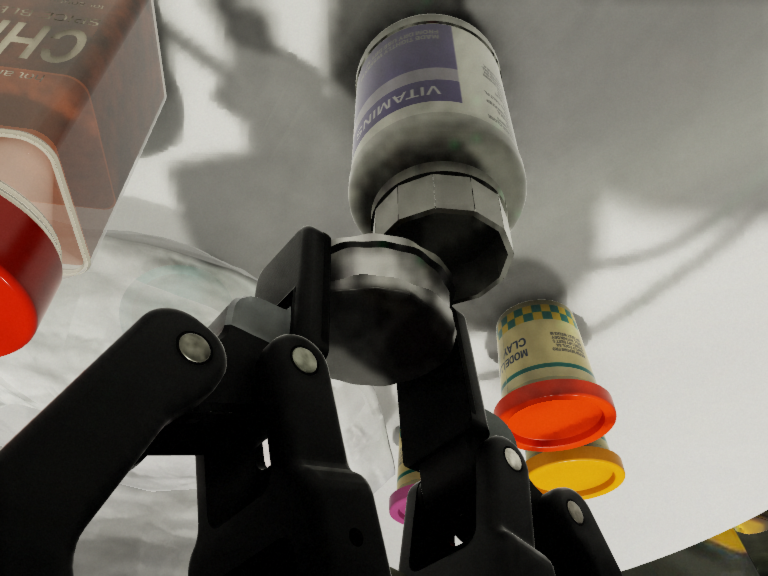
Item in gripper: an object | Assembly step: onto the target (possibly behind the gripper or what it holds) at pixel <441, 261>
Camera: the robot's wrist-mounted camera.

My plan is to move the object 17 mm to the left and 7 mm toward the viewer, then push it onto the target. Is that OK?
Not yet. That move goes the wrong way. Move the object 17 mm to the right and 7 mm toward the viewer. Then guide it straight on.
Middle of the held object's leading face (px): [372, 292]
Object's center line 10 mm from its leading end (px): [371, 325]
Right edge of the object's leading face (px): [455, 291]
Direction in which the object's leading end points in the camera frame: [0.02, -0.75, 0.66]
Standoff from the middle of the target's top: 3 mm
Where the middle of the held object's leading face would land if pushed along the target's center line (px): [372, 282]
